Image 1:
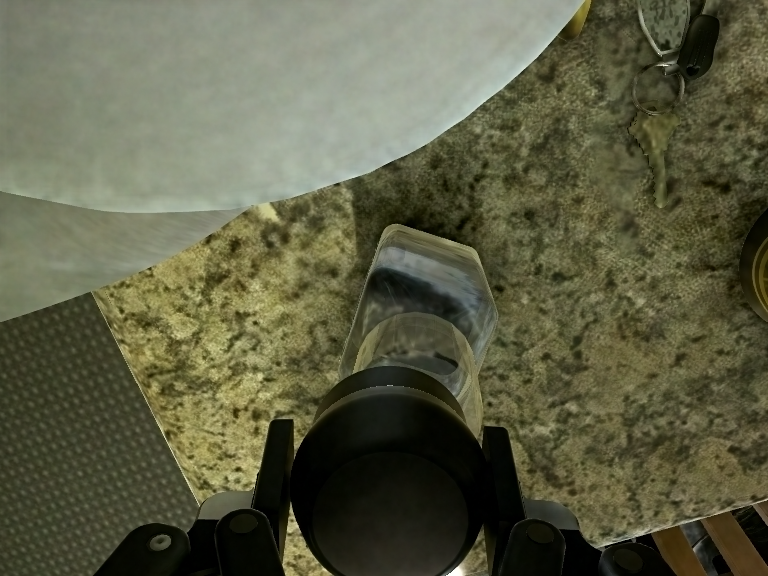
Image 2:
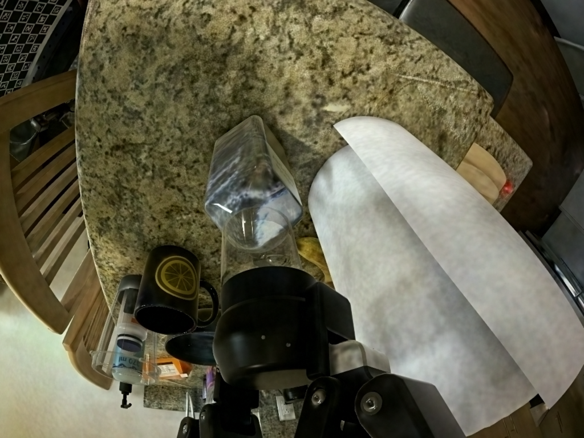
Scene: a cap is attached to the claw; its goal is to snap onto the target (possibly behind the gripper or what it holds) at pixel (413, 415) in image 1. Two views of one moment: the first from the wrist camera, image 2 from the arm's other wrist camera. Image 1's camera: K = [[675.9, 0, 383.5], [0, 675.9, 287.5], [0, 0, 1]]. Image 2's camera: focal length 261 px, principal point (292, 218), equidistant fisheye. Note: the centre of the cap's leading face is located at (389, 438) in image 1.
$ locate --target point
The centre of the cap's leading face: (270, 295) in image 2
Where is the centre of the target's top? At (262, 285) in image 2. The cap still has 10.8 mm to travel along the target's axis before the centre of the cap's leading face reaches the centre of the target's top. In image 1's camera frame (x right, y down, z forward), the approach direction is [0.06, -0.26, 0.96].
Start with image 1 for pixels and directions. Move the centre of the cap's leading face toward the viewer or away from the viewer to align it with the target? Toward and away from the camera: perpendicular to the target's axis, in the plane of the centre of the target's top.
Toward
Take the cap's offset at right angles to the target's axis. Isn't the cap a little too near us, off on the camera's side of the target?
No
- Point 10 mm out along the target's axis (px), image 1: (413, 430)
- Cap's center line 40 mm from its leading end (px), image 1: (390, 515)
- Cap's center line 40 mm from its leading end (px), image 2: (278, 376)
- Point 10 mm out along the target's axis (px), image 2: (264, 301)
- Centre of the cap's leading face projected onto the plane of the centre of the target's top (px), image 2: (267, 277)
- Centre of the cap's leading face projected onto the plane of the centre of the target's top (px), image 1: (391, 422)
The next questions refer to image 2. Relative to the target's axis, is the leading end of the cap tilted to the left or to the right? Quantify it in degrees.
Right, 2.4°
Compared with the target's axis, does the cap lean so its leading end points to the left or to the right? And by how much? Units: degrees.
Right, 2.4°
